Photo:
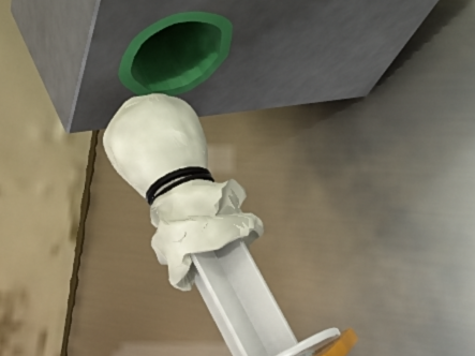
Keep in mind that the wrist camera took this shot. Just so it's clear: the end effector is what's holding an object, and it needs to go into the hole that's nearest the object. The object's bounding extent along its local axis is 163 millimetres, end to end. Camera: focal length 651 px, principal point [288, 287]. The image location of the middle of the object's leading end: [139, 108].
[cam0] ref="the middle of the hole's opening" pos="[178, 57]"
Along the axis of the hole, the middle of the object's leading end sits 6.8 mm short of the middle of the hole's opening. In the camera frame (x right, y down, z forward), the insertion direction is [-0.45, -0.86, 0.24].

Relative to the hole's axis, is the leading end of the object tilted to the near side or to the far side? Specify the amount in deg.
3° to the near side
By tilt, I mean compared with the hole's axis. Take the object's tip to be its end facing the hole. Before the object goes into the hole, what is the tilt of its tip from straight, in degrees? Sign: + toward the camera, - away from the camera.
+3°
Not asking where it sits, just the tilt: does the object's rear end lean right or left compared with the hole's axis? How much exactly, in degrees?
1° right
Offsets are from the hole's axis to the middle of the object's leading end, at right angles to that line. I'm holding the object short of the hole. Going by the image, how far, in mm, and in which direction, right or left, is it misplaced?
11.8 mm, left
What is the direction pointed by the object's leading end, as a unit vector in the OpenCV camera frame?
[-0.47, -0.86, 0.19]
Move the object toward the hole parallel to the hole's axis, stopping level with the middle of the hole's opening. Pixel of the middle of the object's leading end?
[126, 82]
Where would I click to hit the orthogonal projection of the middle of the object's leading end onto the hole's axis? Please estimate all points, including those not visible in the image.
[191, 82]
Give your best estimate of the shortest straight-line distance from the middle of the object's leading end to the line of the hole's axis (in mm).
11.8
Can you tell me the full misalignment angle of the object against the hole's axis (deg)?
3
